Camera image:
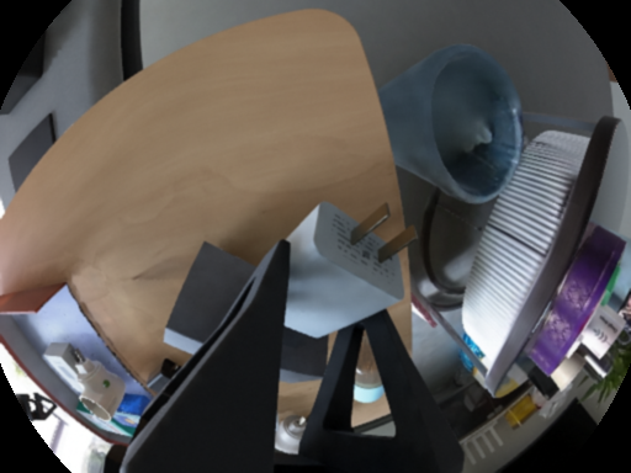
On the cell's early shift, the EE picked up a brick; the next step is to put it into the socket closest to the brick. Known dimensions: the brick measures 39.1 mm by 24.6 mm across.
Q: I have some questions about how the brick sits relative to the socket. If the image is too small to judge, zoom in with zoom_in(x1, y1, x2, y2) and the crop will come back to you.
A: zoom_in(190, 160, 500, 470)
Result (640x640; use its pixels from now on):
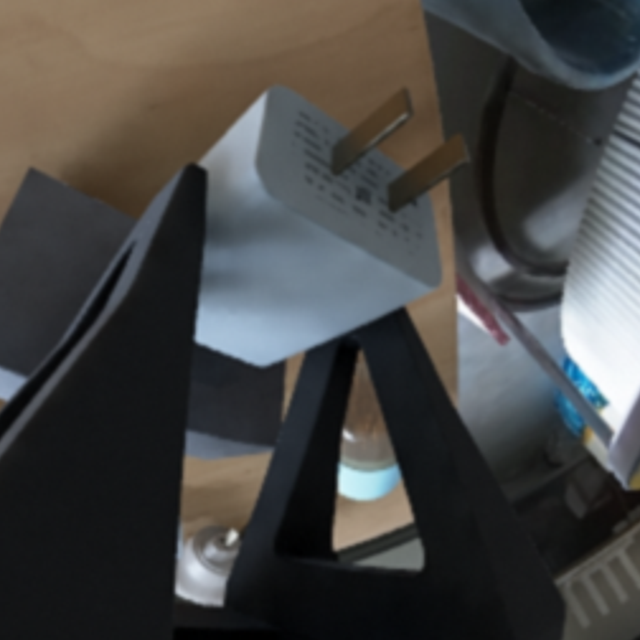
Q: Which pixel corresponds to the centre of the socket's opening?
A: (176, 325)
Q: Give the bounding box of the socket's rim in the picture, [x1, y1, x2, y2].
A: [89, 252, 247, 393]
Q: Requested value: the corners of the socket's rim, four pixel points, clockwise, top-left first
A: (115, 252), (247, 307), (237, 393), (89, 345)
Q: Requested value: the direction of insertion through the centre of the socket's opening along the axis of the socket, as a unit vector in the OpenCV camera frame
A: [-0.58, 0.54, 0.61]
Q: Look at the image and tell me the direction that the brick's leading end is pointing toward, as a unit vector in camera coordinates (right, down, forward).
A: [-0.58, 0.54, 0.61]
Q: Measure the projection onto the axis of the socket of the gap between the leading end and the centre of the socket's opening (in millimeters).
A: 17.5
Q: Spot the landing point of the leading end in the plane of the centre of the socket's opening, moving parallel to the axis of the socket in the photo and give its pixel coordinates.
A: (172, 317)
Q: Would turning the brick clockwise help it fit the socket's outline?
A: No.
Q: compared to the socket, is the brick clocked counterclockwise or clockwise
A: clockwise
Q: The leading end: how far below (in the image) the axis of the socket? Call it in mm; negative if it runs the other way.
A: -2.2
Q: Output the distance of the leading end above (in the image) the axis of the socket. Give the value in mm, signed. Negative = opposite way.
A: 2.2
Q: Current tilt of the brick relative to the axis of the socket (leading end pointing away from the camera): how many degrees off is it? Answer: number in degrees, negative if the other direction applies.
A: 0
